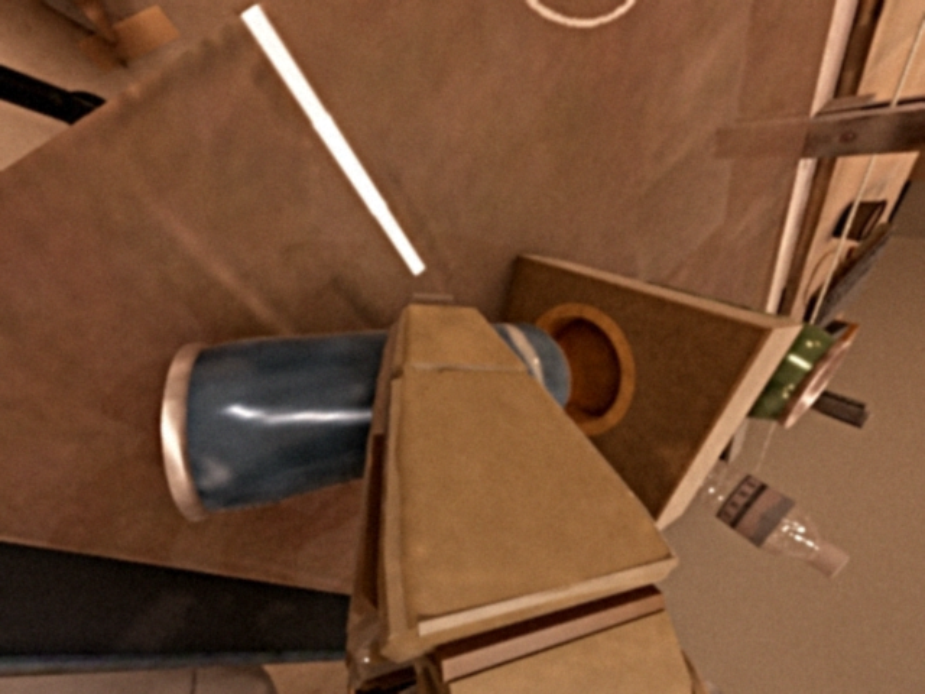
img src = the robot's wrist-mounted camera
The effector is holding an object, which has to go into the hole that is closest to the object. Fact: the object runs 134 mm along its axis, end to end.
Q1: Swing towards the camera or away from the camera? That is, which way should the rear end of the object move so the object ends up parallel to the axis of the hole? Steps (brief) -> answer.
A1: Leading end at (539, 374)
50 mm back along its center line: (449, 388)
If it were straight, that would be at (453, 388)
The difference has a component of 4.8 px away from the camera
At about 1.14 px/mm, that's 4.8 / 1.14 = 4.2 mm
Its rear end leans asin(4.2 / 50) = 5° that way, so its leading end points towards the camera
Answer: Towards

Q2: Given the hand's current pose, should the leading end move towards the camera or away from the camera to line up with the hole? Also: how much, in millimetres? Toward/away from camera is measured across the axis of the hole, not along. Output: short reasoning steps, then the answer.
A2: Leading end at (539, 374), hole at (569, 369)
Gap along the axis ≈ 13.9 mm
Pushed straight in, it lands at (558, 371)
Its miss has a component of 10.9 px away from the camera
Scale that way ≈ 1.54 px/mm
Offset = 10.9 / 1.54 = 7.1 mm
Answer: 7.1 mm towards

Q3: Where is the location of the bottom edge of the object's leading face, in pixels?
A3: (548, 417)

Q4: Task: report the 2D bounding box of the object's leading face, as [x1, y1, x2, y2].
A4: [514, 332, 572, 417]

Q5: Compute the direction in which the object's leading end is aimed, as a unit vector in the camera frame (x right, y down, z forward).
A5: [0.89, -0.08, 0.45]

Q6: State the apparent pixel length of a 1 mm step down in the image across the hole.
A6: 2.0

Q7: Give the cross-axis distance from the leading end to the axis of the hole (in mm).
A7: 7.0
